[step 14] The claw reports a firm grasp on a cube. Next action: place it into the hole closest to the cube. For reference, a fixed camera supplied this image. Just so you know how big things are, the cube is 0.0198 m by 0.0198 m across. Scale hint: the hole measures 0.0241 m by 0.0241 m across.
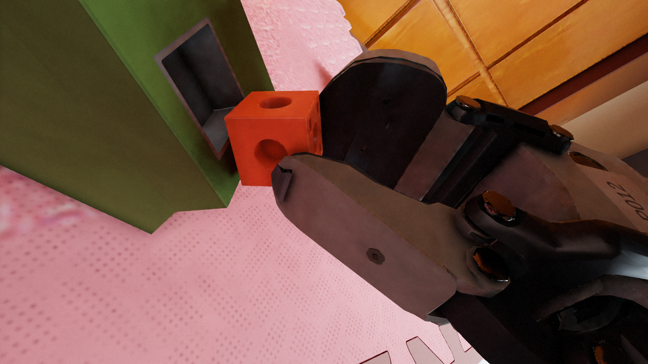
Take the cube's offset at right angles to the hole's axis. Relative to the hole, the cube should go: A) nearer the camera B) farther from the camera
A
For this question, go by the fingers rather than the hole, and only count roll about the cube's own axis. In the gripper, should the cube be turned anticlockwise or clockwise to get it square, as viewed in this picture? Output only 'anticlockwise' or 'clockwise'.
anticlockwise
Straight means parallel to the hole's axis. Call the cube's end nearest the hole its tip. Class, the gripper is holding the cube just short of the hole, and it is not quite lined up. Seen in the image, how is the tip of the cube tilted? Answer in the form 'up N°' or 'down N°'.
up 8°
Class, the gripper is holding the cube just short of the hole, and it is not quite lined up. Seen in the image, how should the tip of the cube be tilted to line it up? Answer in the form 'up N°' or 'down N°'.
down 8°
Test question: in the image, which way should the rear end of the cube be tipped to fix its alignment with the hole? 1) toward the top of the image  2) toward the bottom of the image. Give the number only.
1
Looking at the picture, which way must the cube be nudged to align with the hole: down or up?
Up
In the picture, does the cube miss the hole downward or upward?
It misses downward in the picture.
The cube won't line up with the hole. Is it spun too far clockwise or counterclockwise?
It's spun 10° too far clockwise.
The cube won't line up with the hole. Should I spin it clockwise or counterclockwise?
Spin it 10° counterclockwise.
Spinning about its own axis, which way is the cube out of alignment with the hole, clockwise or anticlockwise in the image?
It's out clockwise.
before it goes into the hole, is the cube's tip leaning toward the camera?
yes
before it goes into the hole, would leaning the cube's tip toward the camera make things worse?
yes
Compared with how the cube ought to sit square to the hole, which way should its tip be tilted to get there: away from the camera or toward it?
Away from the camera
